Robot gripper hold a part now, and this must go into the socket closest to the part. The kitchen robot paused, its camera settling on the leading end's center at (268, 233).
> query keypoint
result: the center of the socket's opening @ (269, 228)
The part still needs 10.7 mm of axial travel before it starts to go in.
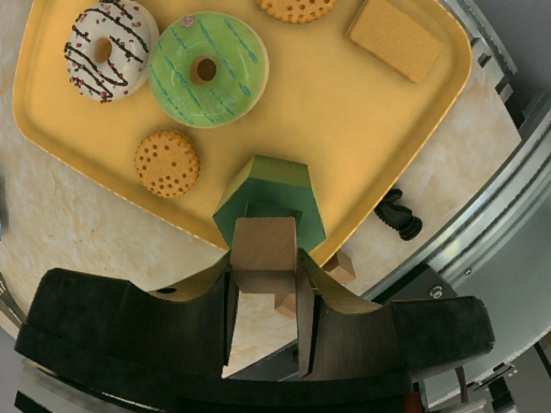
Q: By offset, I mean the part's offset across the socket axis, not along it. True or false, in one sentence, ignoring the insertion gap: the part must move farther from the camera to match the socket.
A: True, it must move farther from the camera.
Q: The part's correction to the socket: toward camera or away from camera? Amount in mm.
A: Away from camera, 4.5 mm.
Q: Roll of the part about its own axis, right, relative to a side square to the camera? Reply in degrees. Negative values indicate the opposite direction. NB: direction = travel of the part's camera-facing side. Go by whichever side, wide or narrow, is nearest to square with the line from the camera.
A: -9
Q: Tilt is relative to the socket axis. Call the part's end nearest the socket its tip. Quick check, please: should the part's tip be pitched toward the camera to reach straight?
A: No
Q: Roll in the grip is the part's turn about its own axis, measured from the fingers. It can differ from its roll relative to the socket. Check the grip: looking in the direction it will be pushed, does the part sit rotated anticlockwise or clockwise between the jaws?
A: It sits rotated anticlockwise between the jaws.
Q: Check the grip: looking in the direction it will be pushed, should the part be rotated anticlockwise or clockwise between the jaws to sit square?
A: It should be rotated clockwise between the jaws.
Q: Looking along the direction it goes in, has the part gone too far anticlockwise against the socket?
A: Yes
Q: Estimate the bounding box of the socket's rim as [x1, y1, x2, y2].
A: [239, 200, 303, 254]
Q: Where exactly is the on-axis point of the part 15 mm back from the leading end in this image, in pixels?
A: (266, 257)
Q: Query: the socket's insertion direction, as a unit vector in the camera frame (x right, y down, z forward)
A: [0.04, -0.50, 0.87]
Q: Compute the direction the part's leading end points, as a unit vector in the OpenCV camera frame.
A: [0.05, -0.77, 0.64]
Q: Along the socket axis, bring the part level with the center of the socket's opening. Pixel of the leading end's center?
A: (269, 222)
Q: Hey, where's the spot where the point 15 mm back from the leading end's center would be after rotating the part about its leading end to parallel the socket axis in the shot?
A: (266, 250)
